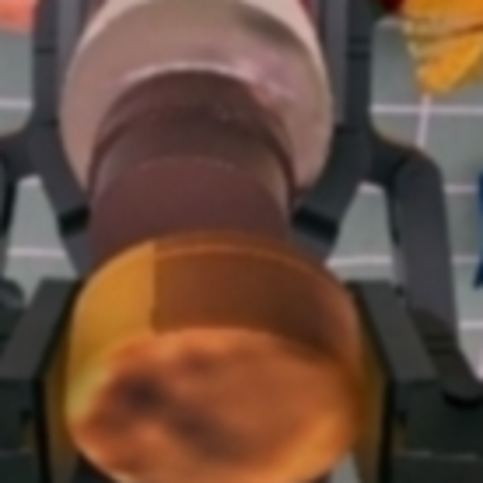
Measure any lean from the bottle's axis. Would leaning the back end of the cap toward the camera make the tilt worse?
No
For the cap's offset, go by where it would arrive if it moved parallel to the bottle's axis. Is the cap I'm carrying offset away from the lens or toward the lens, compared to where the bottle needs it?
It's offset toward the lens.
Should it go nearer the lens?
No
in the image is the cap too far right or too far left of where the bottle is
too far right
